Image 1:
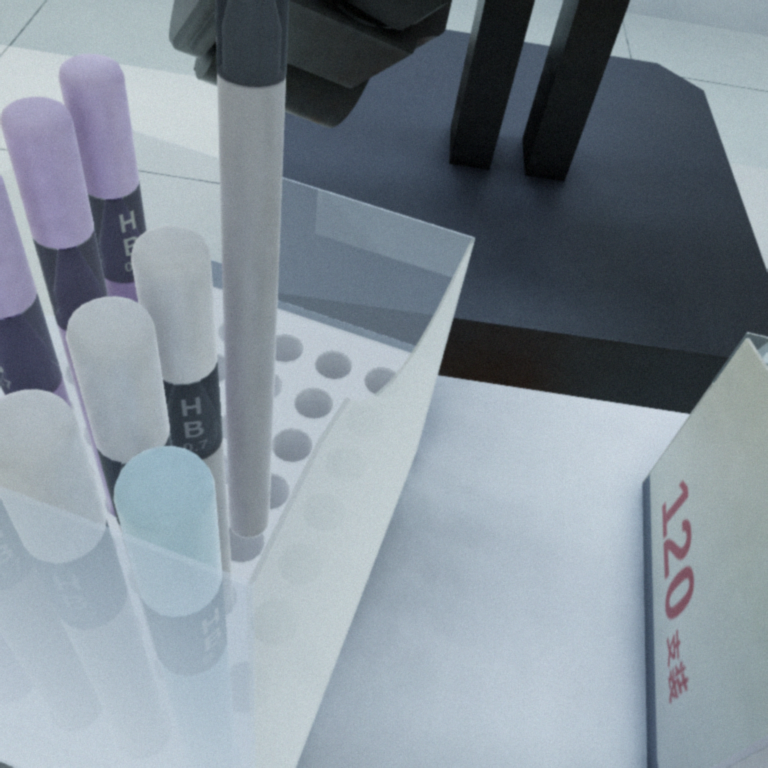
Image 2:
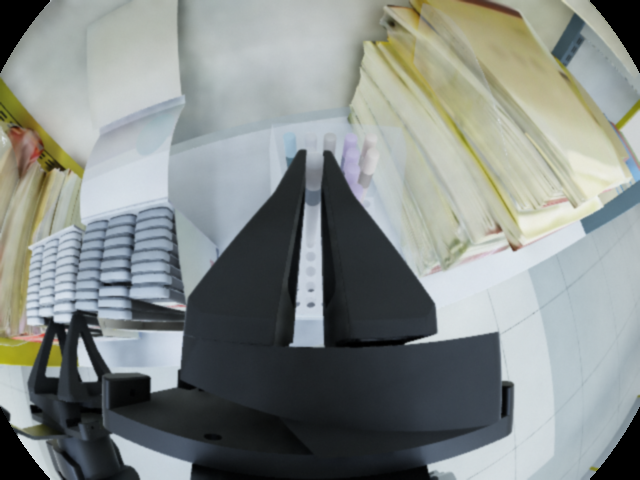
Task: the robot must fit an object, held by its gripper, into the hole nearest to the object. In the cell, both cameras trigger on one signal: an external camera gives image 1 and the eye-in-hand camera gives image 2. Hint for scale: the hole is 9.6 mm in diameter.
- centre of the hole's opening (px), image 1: [242, 541]
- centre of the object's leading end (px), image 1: [248, 523]
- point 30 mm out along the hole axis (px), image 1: [239, 465]
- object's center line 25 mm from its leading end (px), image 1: [249, 448]
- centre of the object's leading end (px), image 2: [310, 243]
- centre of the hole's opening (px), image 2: [310, 242]
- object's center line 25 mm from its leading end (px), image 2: [310, 236]
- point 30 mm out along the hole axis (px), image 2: [310, 229]
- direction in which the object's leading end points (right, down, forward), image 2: [-0.05, 0.26, 0.97]
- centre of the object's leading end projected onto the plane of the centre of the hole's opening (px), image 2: [310, 245]
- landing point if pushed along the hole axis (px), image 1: [249, 531]
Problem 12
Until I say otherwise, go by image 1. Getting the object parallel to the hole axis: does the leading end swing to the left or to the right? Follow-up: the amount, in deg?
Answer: 1° right
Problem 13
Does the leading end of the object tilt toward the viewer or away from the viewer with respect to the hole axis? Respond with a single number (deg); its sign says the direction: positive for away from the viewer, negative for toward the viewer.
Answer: -6
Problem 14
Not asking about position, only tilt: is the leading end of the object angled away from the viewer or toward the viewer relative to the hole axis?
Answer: toward
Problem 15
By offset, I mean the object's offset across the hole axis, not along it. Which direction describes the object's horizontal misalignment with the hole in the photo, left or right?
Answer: Right
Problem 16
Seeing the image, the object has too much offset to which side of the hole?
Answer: The right
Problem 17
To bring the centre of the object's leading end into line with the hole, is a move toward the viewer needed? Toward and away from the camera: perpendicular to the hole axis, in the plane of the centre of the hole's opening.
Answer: yes
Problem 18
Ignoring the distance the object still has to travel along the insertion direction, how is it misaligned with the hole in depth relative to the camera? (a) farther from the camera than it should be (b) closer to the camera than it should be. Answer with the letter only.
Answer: a
